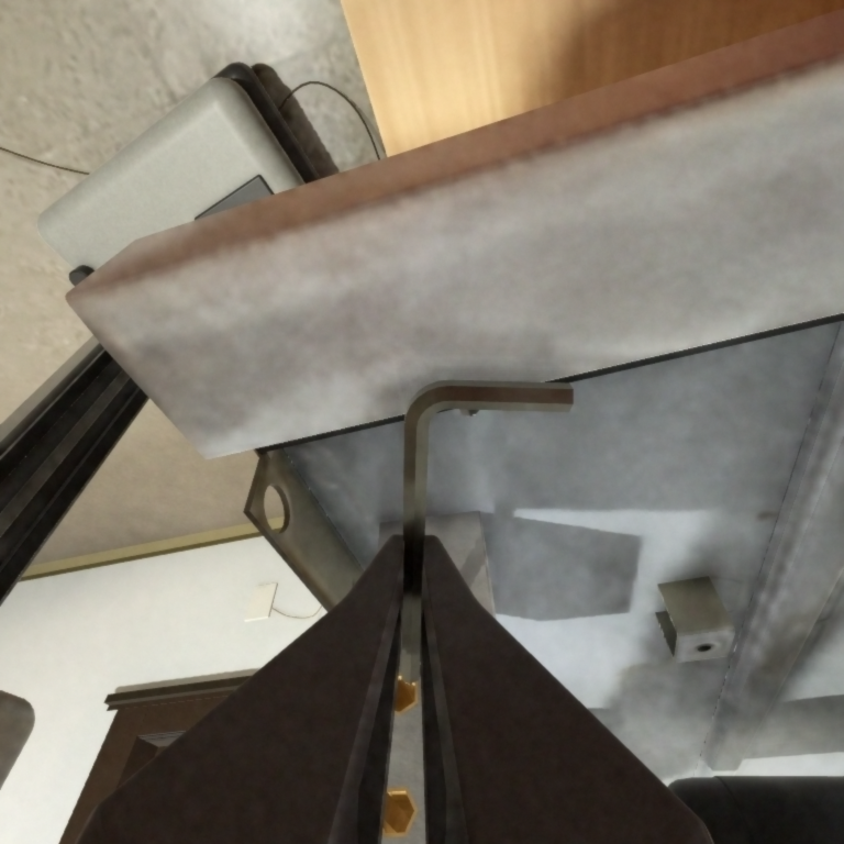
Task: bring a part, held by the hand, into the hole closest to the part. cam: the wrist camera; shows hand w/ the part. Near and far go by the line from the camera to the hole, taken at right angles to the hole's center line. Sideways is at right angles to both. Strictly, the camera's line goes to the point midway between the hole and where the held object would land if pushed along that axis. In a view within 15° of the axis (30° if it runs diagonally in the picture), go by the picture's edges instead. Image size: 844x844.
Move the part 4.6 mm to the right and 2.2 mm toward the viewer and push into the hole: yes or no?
No. That move goes the wrong way. Tilt the part's back end 16.3° to the left and 4.7° toward the viewer, pivoting on its leading end. Move the part 4.6 mm to the left and 2.2 mm toward the viewer. Then guide it straight in.
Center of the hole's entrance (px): (399, 693)
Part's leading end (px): (410, 674)
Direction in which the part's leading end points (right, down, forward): [-0.04, 0.88, 0.47]
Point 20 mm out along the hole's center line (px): (381, 659)
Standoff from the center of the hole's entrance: 0.7 mm
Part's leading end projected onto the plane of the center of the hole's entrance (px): (410, 676)
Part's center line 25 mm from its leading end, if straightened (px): (389, 629)
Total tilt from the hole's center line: 17.0°
